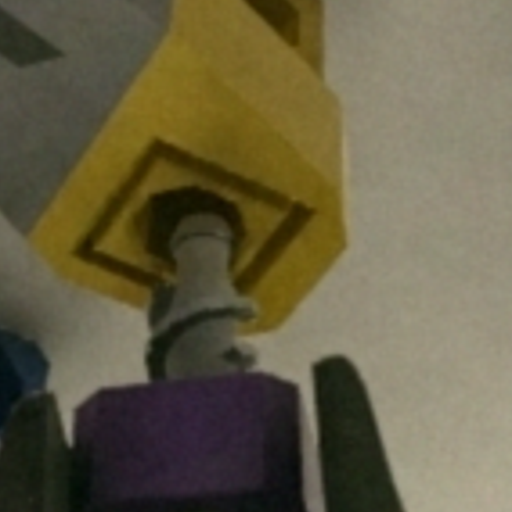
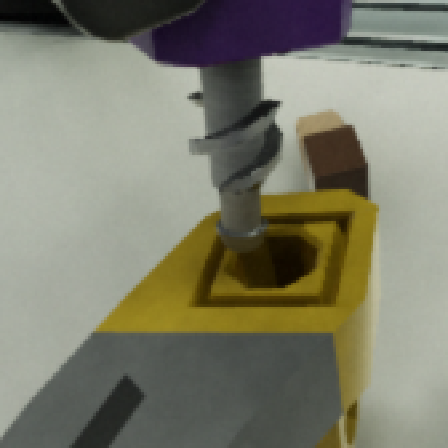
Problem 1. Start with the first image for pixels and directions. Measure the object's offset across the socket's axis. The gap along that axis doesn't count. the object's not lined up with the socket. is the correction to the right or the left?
to the left
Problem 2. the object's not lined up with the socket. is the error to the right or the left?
to the right
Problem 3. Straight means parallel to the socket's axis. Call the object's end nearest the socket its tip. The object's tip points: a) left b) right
a
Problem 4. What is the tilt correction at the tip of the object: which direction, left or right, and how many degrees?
Right, 4°
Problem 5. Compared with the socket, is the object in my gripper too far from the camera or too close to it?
It's too close to the camera.
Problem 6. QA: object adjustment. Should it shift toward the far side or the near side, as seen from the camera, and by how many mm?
Far side, 3.7 mm
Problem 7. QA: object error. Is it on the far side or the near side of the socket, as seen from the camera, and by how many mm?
Near side, 3.7 mm
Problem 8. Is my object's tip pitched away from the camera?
No.
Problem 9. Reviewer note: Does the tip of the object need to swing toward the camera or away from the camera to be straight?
The tip needs to swing 10° away from the camera.
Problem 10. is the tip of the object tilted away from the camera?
no
